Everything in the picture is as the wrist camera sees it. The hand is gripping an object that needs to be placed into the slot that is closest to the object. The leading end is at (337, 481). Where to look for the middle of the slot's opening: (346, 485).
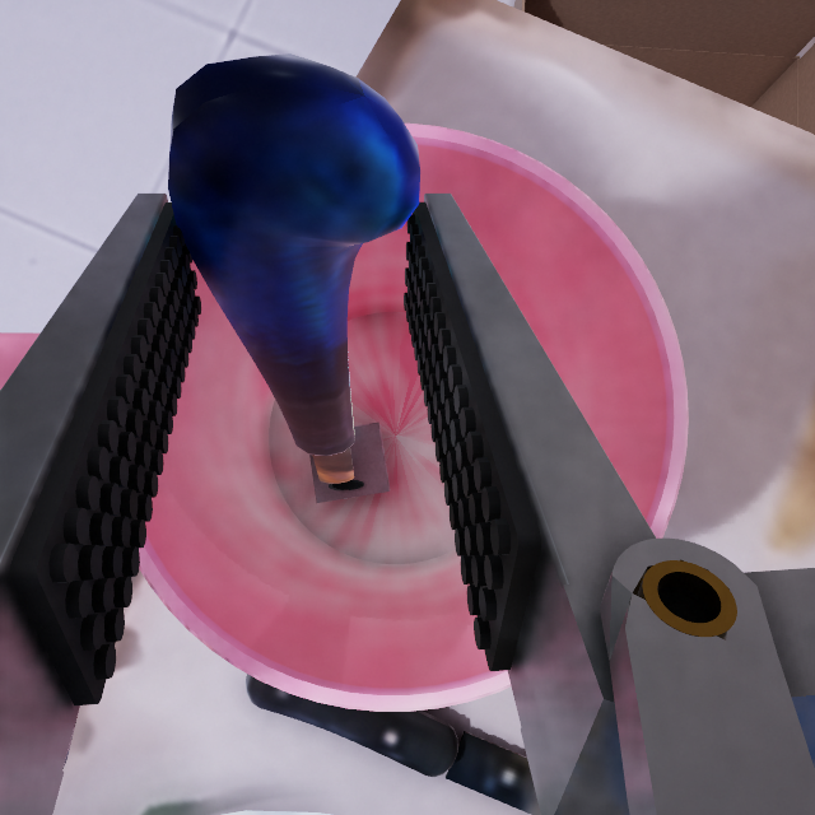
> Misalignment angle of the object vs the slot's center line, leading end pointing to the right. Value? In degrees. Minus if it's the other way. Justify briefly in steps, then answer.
Leading end at (337, 481)
50 mm back along its center line: (328, 440)
If it were straight, that would be at (323, 482)
The difference has a component of 3.8 px to the right
At about 3.22 px/mm, that's 3.8 / 3.22 = 1.2 mm
Its back end leans asin(1.2 / 50) = 1° that way, so its leading end points to the left
So: -1
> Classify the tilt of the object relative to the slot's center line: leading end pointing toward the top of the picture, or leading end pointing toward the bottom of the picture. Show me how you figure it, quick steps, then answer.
Leading end at (337, 481)
50 mm back along its center line: (328, 440)
If it were straight, that would be at (323, 482)
The difference has a component of 42.5 px toward the top of the picture
At about 3.23 px/mm, that's 42.5 / 3.23 = 13.2 mm
Its back end leans asin(13.2 / 50) = 15° that way, so its leading end points toward the bottom of the picture
So: Down
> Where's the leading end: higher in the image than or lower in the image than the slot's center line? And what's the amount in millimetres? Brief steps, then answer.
Leading end at (337, 481), slot at (346, 485)
Gap along the axis ≈ 9.7 mm
Pushed straight in, it lands at (339, 481)
Its miss has a component of 4.0 px toward the top of the picture
Scale that way ≈ 2.54 px/mm
Offset = 4.0 / 2.54 = 1.6 mm
So: Higher, 1.6 mm
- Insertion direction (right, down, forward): [-0.01, 0.10, 0.99]
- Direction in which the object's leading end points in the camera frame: [-0.04, 0.36, 0.93]
